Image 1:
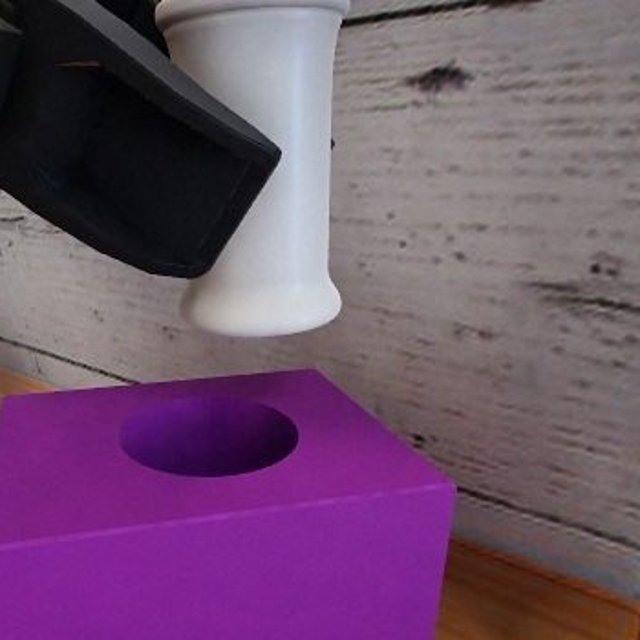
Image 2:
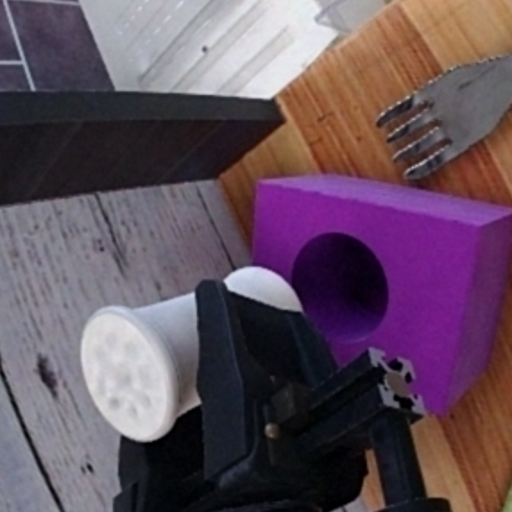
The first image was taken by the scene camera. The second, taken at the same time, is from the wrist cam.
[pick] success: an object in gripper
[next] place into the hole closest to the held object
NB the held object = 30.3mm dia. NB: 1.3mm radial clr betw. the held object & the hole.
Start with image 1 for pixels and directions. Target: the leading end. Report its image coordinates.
(258, 312)
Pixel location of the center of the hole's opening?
(208, 431)
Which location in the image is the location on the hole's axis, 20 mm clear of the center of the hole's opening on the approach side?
(207, 325)
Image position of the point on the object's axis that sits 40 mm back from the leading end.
(252, 76)
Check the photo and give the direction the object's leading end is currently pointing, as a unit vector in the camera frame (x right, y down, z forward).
[0.06, 0.93, 0.37]
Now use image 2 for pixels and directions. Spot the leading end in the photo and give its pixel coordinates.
(261, 319)
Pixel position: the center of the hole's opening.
(337, 288)
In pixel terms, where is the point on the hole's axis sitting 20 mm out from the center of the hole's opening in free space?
(297, 305)
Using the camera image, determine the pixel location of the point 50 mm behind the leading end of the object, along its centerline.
(123, 376)
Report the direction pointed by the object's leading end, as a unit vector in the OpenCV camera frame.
[0.59, -0.20, 0.78]
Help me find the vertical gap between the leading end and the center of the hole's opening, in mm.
19.6 mm
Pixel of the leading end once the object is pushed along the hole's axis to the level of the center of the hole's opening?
(302, 303)
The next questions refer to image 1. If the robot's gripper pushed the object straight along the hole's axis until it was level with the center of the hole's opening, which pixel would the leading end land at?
(256, 408)
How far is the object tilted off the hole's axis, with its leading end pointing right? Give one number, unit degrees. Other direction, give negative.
2.6
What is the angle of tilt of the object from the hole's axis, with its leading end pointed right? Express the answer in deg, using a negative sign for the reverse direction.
2.6
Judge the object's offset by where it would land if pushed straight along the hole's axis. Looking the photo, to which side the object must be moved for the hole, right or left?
Left
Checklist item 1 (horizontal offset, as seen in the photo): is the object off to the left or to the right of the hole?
Right
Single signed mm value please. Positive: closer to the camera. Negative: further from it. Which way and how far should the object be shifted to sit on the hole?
10.7
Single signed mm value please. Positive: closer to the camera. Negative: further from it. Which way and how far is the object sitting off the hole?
-10.7
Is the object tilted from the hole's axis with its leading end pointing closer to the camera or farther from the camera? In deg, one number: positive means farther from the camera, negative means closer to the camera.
2.5
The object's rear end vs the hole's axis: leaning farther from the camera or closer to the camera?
Closer
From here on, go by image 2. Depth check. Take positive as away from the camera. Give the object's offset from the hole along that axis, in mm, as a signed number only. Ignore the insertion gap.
+14.1
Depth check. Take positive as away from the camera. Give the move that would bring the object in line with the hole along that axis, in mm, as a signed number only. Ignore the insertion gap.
-14.1
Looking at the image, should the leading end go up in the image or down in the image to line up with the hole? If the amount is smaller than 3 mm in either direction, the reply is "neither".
neither
